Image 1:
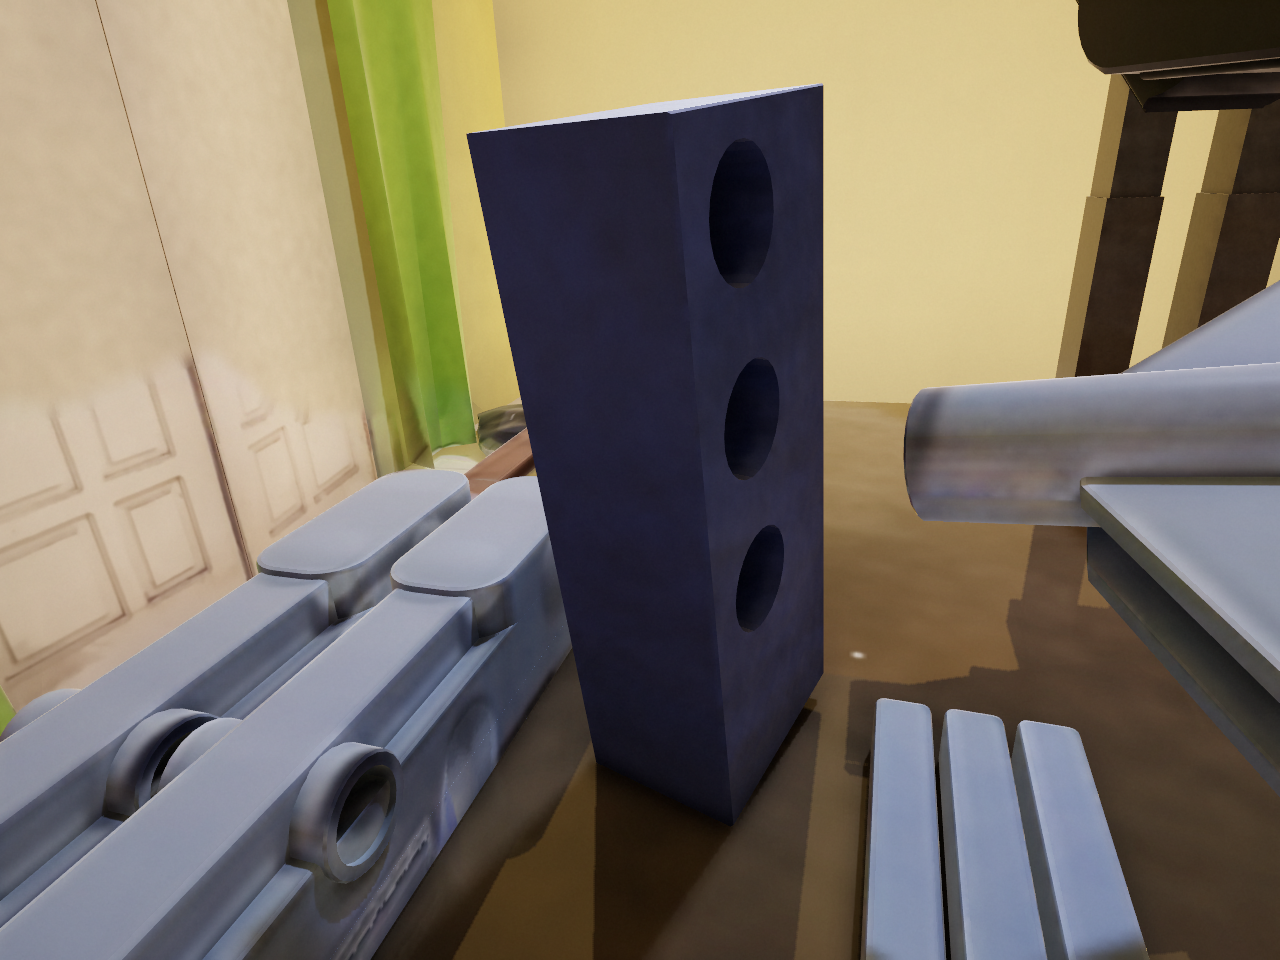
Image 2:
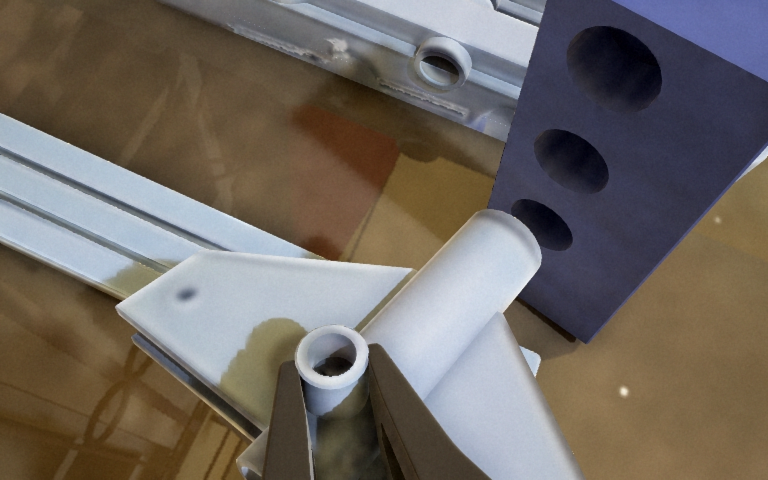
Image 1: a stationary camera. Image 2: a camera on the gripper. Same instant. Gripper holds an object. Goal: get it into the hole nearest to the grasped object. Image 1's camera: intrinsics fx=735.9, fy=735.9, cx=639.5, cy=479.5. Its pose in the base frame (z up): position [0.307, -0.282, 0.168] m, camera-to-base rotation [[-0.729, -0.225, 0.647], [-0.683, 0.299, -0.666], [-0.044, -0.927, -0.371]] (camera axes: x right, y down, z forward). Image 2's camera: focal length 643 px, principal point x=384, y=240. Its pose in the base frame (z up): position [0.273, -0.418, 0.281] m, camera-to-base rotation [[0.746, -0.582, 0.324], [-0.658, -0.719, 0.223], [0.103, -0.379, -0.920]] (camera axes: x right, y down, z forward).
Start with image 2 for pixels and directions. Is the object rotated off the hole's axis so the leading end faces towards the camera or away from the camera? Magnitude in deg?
11.0° away

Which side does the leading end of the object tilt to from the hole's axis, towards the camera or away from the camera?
Away

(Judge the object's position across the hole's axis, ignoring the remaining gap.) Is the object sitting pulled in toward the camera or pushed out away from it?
Pushed out away from the camera, 2.0 mm.

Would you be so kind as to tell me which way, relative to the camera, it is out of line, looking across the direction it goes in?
Away from the camera

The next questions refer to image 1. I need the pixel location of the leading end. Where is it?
x=924, y=454

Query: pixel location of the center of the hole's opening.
x=753, y=419

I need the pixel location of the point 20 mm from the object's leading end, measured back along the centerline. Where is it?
x=1055, y=452

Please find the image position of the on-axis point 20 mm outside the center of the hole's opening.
x=854, y=434

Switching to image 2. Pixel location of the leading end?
x=504, y=242

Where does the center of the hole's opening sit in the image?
x=570, y=162

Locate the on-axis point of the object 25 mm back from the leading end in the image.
x=453, y=300

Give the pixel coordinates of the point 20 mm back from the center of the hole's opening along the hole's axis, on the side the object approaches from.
x=531, y=208

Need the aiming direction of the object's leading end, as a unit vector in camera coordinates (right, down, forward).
[0.62, -0.59, 0.52]

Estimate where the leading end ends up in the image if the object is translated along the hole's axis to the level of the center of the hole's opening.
x=567, y=165

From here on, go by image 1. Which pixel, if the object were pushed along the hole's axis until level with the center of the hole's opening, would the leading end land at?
x=753, y=428
